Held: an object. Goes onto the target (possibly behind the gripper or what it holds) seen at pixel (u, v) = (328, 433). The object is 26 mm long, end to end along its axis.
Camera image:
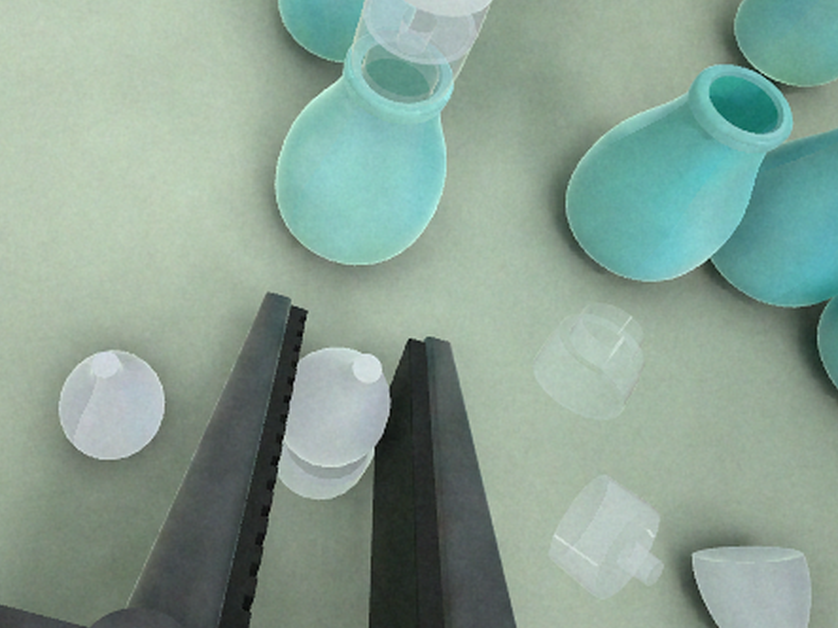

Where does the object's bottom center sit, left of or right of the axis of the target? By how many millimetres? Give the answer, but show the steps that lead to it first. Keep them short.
Bottom at [327, 411], target at [328, 433]
Gap along the axis ≈ 10.5 mm
Pushed straight on, it lands at [318, 427]
Its miss has a component of 9.9 px left
Scale that way ≈ 5.2 px/mm
Offset = 9.9 / 5.2 = 1.9 mm
Answer: Left, 1.9 mm
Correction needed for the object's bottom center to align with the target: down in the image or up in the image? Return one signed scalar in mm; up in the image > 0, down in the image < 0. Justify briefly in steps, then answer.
Bottom at [327, 411], target at [328, 433]
Gap along the axis ≈ 10.5 mm
Pushed straight on, it lands at [318, 427]
Its miss has a component of 5.1 px up in the image
Scale that way ≈ 5.28 px/mm
Offset = 5.1 / 5.28 = 1.0 mm
Answer: -1.0
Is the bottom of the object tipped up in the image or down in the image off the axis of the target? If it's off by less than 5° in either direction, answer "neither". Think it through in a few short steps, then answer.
Bottom at [327, 411]
20 mm back along its center line: [357, 379]
If it were straight, that would be at [350, 373]
The difference has a component of 5.0 px down in the image
At about 6.15 px/mm, that's 5.0 / 6.15 = 0.8 mm
Its tail end leans asin(0.8 / 20) = 2° that way, so its bottom points up in the image
Answer: neither
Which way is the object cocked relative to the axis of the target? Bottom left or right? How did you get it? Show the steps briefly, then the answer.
Bottom at [327, 411]
20 mm back along its center line: [357, 379]
If it were straight, that would be at [350, 373]
The difference has a component of 7.1 px right
At about 6.24 px/mm, that's 7.1 / 6.24 = 1.1 mm
Its tail end leans asin(1.1 / 20) = 3° that way, so its bottom points left
Answer: Left
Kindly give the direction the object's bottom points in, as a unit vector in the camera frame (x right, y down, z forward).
[-0.23, 0.47, 0.85]
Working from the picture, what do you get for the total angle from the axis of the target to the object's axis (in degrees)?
4°
